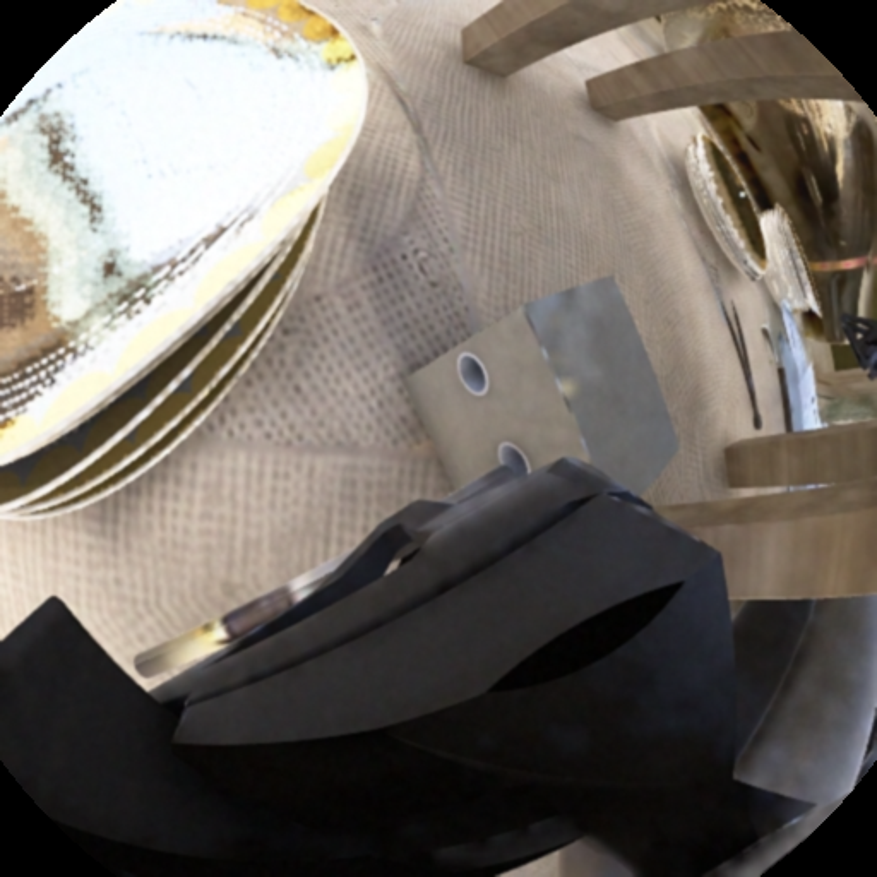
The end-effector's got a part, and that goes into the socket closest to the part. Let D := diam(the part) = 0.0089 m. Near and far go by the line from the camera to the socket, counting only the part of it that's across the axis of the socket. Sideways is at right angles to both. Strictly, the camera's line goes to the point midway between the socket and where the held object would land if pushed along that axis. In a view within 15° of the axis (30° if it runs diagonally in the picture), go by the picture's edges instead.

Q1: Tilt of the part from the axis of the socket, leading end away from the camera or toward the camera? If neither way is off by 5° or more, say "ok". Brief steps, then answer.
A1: If it were straight, the part would be seen about 59° from end-on
It's seen about 69° from end-on
Its tail end leans 69 - 59 = 10° away from the camera, so its leading end points toward the camera
Answer: Toward

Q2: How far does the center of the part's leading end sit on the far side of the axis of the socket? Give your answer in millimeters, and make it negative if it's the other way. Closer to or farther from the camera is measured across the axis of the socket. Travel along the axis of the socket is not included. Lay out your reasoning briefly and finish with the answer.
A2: Leading end at [512, 475], socket at [513, 462]
Gap along the axis ≈ 3.0 mm
Pushed straight in, it lands at [519, 470]
Its miss has a component of 0.4 px toward the camera
Scale that way ≈ 1.75 px/mm
Offset = 0.4 / 1.75 = 0.2 mm
Answer: -0.2

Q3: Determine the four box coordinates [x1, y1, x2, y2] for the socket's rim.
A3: [500, 445, 527, 478]

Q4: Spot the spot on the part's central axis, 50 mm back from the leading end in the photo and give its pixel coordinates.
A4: [364, 560]

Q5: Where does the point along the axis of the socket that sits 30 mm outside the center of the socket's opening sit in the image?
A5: [436, 515]

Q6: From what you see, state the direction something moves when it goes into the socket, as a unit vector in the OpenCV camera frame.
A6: [0.79, -0.45, 0.42]

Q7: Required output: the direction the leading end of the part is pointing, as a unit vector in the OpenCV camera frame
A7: [0.86, -0.46, 0.24]

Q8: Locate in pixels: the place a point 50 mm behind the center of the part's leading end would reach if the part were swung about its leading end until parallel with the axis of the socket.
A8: [370, 570]

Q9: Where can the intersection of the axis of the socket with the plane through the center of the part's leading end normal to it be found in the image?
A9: [506, 467]
